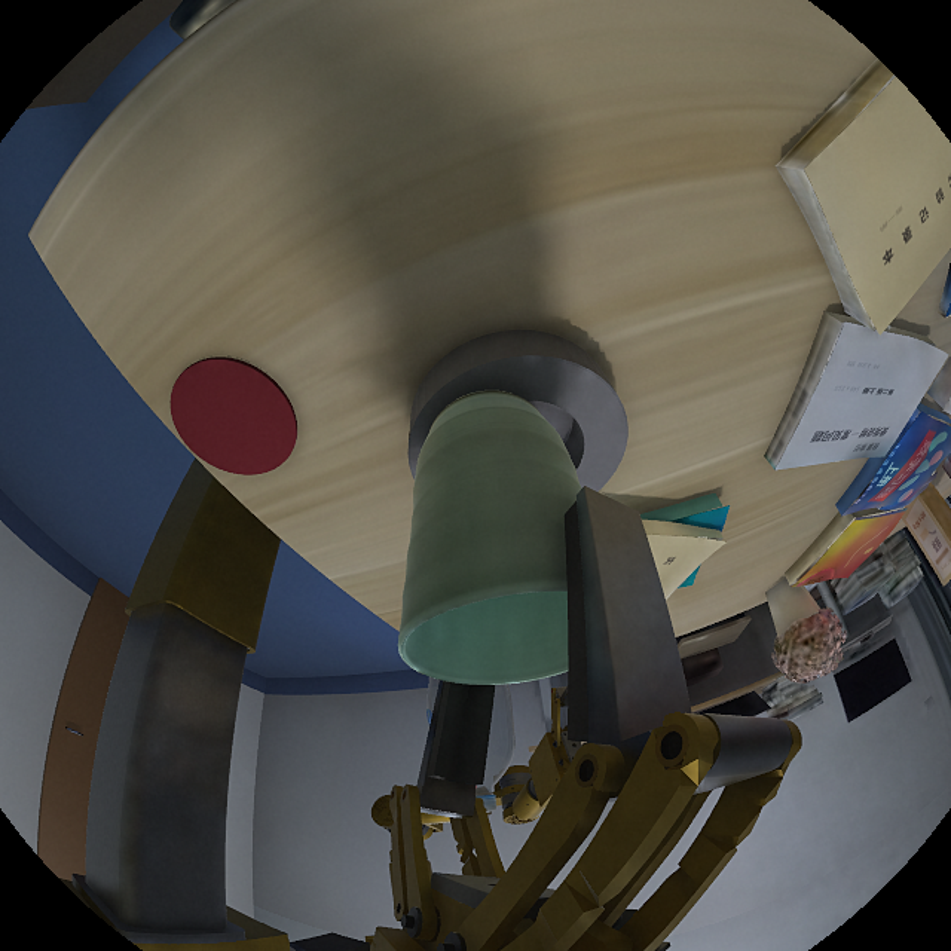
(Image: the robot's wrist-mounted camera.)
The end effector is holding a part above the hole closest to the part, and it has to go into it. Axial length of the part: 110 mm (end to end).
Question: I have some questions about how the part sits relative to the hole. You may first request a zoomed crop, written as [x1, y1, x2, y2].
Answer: [200, 250, 680, 730]
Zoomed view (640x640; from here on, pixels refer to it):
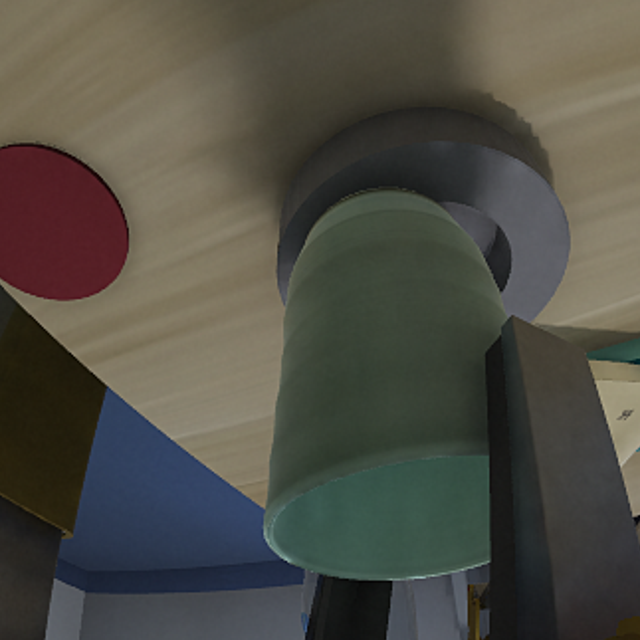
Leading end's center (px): (382, 254)
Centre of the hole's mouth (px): (428, 276)
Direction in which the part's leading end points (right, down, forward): [-0.06, -0.69, 0.72]
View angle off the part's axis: 39°
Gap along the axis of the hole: 5.1 mm
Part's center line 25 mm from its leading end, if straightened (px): (389, 300)

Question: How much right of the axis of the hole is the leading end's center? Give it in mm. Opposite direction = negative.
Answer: -16.1

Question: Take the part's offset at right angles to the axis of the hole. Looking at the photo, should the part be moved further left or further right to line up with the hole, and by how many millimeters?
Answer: Further right, 16.1 mm

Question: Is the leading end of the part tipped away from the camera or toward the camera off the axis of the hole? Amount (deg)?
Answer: 1° away

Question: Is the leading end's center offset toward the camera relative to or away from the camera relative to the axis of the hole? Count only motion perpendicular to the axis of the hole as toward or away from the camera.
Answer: Toward

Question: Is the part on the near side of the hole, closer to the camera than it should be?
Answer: Yes
